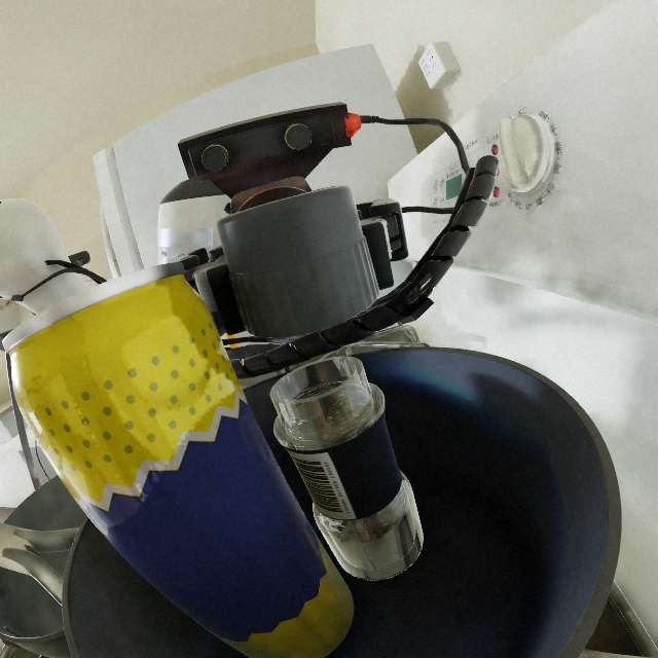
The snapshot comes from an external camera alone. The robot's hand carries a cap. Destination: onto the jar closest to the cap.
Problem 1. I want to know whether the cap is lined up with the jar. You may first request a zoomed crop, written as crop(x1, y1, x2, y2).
crop(160, 140, 460, 440)
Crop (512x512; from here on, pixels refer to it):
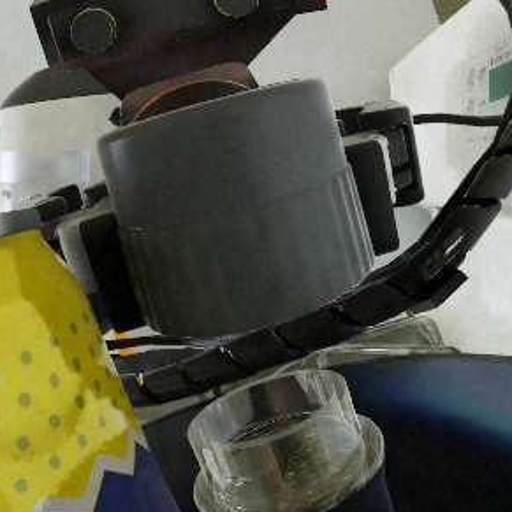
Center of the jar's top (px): (265, 405)
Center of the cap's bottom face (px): (256, 280)
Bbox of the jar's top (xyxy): [187, 368, 346, 449]
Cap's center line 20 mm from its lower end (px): (228, 177)
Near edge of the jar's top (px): (275, 440)
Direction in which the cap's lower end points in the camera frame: [0.23, 0.88, 0.40]
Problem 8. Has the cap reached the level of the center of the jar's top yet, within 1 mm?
No
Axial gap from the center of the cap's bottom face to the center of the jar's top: 24.1 mm
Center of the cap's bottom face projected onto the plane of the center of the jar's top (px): (295, 396)
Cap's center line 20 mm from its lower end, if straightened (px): (222, 178)
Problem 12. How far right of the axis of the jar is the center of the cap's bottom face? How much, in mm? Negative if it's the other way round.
6.2
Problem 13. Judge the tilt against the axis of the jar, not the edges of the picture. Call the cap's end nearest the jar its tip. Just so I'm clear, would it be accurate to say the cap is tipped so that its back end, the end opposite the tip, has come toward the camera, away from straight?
Yes
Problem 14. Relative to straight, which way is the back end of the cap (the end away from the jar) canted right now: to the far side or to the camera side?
Camera side
